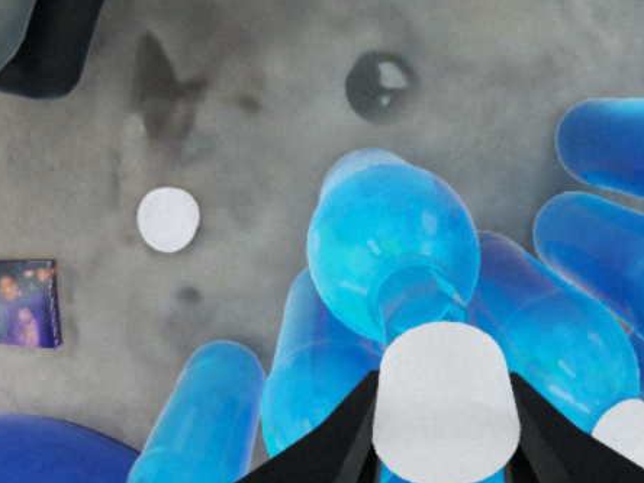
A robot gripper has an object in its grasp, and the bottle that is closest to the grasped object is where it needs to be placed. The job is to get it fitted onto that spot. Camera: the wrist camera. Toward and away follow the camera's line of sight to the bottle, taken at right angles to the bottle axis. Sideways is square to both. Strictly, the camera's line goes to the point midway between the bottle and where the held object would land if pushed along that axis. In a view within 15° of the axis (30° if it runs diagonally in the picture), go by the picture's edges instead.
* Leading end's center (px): (443, 373)
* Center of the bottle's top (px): (428, 332)
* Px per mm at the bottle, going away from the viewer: 3.2
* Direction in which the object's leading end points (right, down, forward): [0.00, -0.44, 0.90]
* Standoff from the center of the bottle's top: 18 mm
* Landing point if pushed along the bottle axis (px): (428, 340)
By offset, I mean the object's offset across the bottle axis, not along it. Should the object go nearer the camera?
Yes
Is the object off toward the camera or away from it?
away
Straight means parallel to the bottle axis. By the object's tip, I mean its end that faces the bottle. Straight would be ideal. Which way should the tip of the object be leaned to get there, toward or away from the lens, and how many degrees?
Away from the lens, 5°
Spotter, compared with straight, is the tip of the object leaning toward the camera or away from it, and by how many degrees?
Toward the camera, 5°
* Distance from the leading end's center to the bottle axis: 2 mm
